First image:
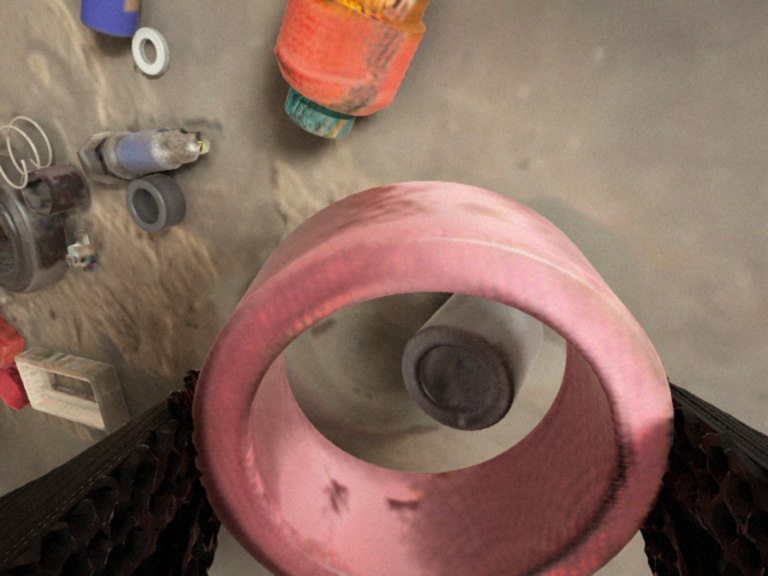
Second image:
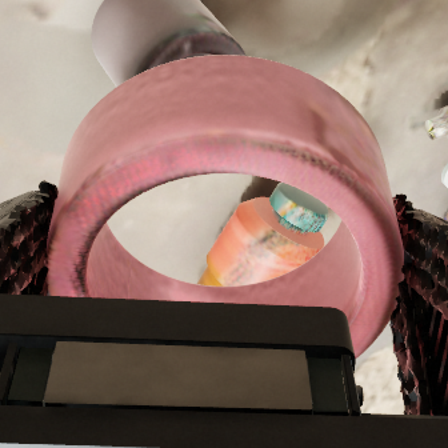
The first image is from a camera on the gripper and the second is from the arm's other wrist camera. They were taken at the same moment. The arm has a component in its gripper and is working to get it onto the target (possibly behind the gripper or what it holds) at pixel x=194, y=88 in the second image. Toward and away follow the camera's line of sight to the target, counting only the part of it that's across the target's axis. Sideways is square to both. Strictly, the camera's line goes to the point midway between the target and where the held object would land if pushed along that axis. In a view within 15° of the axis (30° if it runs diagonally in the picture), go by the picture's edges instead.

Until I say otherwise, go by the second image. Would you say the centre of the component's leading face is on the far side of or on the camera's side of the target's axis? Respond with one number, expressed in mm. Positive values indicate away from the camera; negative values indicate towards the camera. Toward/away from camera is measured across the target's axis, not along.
13
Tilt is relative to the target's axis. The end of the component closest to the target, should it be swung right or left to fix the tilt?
It should be swung left.
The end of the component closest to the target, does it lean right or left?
It leans right.
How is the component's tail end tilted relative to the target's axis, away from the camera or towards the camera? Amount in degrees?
towards, 14 degrees
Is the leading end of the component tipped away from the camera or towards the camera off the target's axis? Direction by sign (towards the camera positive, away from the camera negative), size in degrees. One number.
-14
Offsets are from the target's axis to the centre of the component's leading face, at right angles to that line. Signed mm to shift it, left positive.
-9 mm
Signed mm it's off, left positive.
9 mm
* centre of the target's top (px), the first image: (454, 380)
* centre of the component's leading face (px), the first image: (423, 360)
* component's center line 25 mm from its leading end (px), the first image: (426, 444)
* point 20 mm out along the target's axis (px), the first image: (418, 429)
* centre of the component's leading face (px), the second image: (224, 194)
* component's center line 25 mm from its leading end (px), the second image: (225, 272)
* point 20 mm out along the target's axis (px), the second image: (233, 137)
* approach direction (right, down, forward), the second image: [-0.44, -0.59, 0.68]
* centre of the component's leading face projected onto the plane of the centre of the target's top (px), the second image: (189, 146)
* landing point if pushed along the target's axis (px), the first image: (457, 320)
